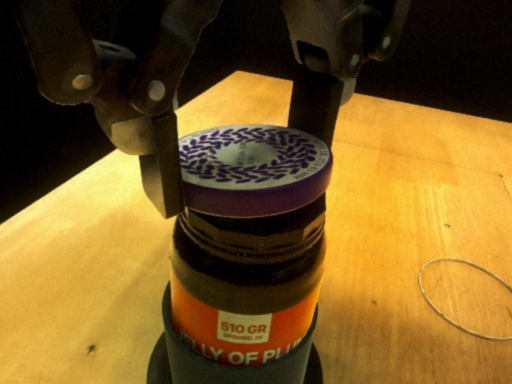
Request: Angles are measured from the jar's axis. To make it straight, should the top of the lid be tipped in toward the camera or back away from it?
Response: It should be tipped 5 degrees in toward the camera.
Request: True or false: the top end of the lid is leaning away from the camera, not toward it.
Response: True
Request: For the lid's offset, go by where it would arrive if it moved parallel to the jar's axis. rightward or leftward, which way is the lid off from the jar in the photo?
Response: leftward
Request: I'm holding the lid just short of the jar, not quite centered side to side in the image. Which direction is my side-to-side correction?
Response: Rightward.
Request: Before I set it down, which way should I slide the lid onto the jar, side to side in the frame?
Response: Right
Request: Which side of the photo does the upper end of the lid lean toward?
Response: The left.
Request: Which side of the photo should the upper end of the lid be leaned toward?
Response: The right.
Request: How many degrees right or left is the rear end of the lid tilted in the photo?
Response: 6° left.
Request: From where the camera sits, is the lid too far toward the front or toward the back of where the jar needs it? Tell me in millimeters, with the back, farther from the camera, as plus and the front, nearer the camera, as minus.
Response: +1 mm
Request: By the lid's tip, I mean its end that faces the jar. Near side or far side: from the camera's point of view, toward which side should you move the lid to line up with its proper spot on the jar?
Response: Near side
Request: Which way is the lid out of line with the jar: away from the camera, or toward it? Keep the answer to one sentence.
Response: It is out of line away from the camera.
